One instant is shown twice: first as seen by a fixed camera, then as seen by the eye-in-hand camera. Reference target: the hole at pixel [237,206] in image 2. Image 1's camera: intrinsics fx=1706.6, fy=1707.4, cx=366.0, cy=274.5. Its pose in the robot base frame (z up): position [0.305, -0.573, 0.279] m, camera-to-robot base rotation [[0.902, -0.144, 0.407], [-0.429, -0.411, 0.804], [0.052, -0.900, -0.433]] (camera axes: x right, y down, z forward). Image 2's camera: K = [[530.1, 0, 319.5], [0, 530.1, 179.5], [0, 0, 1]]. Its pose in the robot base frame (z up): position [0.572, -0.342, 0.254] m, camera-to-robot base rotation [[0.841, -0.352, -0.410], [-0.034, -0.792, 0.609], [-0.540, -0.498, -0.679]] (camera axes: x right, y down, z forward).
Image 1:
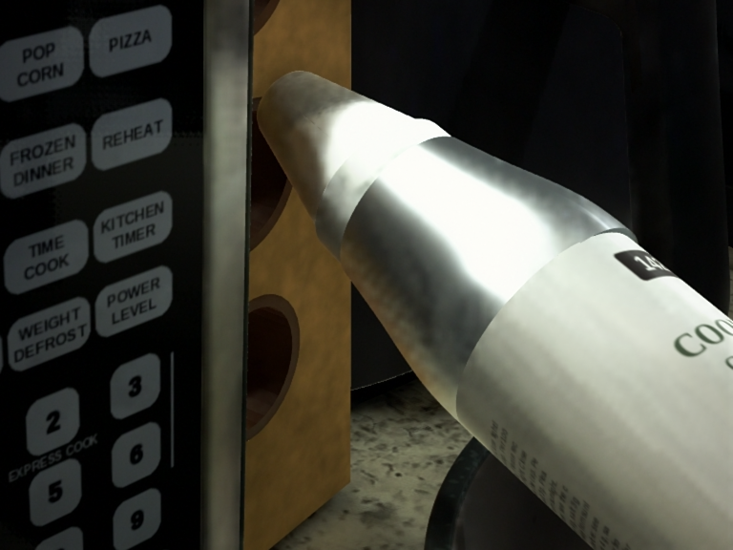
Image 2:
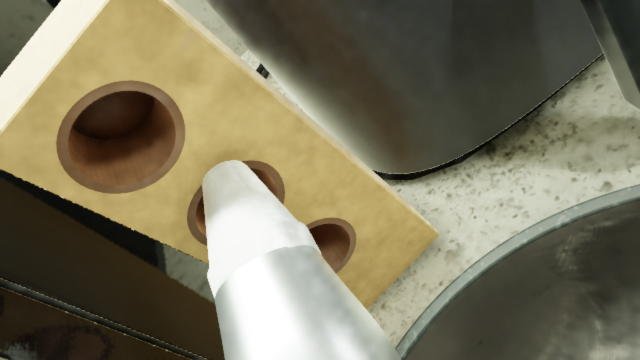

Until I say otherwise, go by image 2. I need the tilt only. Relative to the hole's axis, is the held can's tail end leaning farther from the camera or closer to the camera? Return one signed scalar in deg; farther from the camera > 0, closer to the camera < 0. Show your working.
Leading end at [223, 172]
50 mm back along its center line: [274, 286]
If it were straight, that would be at [273, 254]
The difference has a component of 34.4 px farther from the camera
At about 2.09 px/mm, that's 34.4 / 2.09 = 16.5 mm
Its tail end leans asin(16.5 / 50) = 19° that way, so its leading end points closer to the camera
=> 19
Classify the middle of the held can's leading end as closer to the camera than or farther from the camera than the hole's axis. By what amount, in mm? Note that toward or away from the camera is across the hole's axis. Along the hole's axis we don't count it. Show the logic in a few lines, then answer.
Image 2: leading end at [223, 172], hole at [237, 206]
Image 1: leading end at [281, 97], hole at [244, 178]
Let g be the gap along the axis, d the offset away from image 2's camera, and s the offset to the right in image 2
s ≈ 2.0 mm
In image 2 it looks -13.7 mm out along the axis: 0.64 g + 0.76 d - 0.01 s = -13.7
In image 1 it looks -21.3 mm across the axis (down is positive): 0.98 d - 0.17 s = -21.3
Solving: g = 4.0 mm, d = -21.4 mm
=> 21.4 mm closer
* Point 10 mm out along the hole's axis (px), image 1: [277, 189]
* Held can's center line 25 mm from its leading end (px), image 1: [347, 154]
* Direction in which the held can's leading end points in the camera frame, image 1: [-0.64, -0.59, 0.49]
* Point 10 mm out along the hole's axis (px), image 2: [246, 220]
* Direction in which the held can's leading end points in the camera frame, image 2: [-0.43, -0.76, 0.48]
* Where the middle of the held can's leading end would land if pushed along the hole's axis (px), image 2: [220, 167]
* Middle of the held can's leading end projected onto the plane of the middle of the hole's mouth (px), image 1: [268, 93]
